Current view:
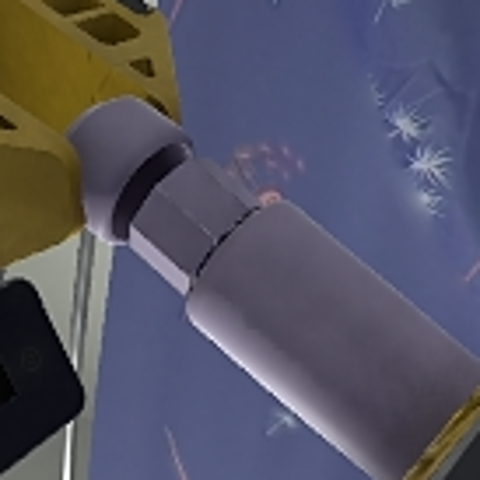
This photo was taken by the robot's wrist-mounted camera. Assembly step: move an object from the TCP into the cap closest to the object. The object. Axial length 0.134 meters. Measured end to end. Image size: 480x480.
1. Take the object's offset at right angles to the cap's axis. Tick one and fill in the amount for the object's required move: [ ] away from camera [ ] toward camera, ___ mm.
Away from camera, 10.0 mm
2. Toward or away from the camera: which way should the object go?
Away from the camera
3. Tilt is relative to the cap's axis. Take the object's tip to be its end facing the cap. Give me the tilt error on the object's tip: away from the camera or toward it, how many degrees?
Toward the camera, 5°
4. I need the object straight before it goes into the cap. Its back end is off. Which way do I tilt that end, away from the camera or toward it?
Toward the camera.
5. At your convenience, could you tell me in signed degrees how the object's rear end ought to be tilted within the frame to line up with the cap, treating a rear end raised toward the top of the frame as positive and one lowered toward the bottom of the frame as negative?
+4°
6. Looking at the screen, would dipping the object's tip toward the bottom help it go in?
Yes
